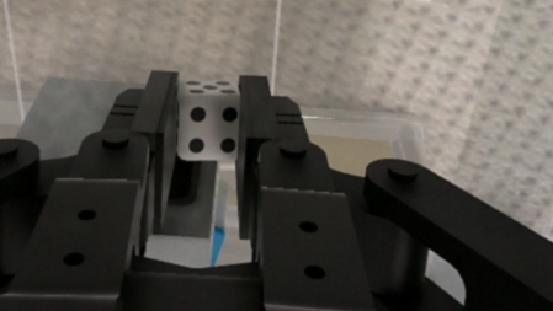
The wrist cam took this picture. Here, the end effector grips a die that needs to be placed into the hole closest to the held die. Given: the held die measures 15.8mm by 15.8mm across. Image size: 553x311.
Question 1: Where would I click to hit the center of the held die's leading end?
(206, 150)

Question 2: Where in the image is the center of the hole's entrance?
(151, 165)

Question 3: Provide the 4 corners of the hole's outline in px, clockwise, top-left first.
(119, 134), (196, 140), (188, 200), (101, 193)

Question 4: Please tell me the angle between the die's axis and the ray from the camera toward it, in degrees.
69°

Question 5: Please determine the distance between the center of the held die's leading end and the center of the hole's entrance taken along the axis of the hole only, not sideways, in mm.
5.7 mm

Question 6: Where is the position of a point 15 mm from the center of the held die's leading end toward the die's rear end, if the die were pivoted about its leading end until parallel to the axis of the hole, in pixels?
(208, 101)

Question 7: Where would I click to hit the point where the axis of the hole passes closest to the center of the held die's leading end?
(151, 147)

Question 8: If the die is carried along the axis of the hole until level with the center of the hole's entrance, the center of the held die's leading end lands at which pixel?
(206, 168)

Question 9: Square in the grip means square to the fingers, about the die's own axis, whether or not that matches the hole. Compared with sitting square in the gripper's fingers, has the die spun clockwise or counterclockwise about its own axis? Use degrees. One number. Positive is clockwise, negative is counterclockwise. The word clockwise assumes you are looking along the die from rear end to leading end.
-9

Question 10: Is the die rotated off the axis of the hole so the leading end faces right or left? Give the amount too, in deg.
left, 2°

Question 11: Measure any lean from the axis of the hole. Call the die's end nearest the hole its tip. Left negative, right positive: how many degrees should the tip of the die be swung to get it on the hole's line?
2°

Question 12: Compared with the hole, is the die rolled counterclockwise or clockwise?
counterclockwise

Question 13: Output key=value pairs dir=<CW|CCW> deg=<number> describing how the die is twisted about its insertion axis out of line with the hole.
dir=CCW deg=12

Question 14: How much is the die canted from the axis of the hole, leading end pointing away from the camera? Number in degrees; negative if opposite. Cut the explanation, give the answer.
-21

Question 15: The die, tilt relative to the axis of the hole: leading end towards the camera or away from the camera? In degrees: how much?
towards, 21°

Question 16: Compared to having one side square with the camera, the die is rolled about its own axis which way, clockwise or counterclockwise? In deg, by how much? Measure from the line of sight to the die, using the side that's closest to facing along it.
counterclockwise, 9°

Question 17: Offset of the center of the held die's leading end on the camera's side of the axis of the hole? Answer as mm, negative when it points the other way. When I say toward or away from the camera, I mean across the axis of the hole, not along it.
1.1

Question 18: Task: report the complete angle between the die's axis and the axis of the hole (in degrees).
21°
